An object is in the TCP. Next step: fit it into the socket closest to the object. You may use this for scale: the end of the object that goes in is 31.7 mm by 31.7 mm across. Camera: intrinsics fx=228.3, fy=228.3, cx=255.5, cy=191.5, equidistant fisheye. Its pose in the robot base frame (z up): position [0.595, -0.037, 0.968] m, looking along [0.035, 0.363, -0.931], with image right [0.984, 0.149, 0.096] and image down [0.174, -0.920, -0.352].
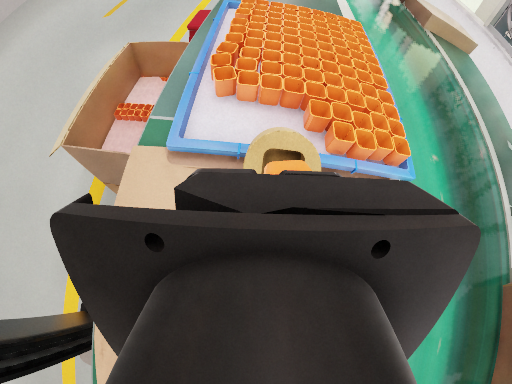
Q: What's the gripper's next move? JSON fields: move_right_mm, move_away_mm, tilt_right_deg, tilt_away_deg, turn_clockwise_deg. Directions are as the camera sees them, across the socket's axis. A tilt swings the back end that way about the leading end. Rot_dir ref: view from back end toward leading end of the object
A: {"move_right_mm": -0.4, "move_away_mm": -0.4, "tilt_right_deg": 0, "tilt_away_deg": 2, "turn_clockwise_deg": 11}
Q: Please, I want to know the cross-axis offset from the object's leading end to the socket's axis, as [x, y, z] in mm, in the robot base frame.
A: [-0.6, 0.1, 0.1]
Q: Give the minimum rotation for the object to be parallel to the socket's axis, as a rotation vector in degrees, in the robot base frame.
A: [1, 1, 1]
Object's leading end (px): (286, 181)
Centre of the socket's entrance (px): (282, 170)
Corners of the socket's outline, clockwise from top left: (264, 147), (306, 152), (299, 191), (259, 187)
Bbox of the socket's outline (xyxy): [259, 147, 306, 191]
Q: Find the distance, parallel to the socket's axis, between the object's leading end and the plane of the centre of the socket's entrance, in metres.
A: Hard to tell from this far: about 0.0240 to 0.0450 m. A closer look would settle it.
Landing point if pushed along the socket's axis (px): (283, 170)
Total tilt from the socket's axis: 2 degrees
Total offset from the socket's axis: 0.0006 m
